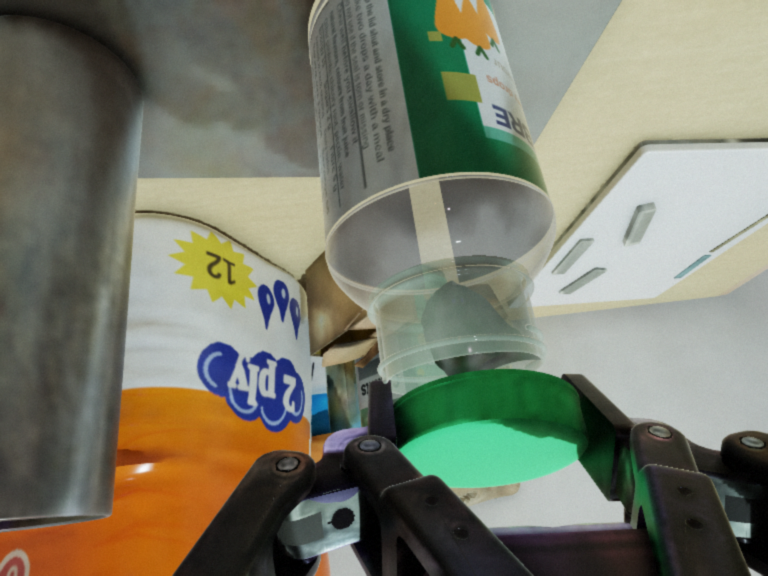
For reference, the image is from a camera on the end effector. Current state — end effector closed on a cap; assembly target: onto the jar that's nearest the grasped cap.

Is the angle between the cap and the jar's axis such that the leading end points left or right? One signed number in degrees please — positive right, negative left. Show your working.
Leading end at (481, 415)
10 mm back along its center line: (486, 446)
If it were straight, that would be at (487, 448)
The difference has a component of 0.9 px left
At about 3.33 px/mm, that's 0.9 / 3.33 = 0.3 mm
Its rear end leans asin(0.3 / 10) = 2° that way, so its leading end points right
Answer: +2

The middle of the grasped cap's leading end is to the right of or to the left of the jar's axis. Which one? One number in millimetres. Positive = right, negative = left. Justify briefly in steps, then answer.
Leading end at (481, 415), jar at (463, 376)
Gap along the axis ≈ 12.5 mm
Pushed straight on, it lands at (473, 376)
Its miss has a component of 10.4 px right
Scale that way ≈ 3.14 px/mm
Offset = 10.4 / 3.14 = 3.3 mm
Answer: +3.3

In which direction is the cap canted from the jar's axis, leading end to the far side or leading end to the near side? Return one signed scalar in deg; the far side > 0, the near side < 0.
+15
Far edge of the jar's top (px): (466, 391)
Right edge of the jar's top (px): (546, 362)
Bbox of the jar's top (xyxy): [382, 350, 545, 395]
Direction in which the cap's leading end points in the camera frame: [-0.04, -0.78, 0.62]
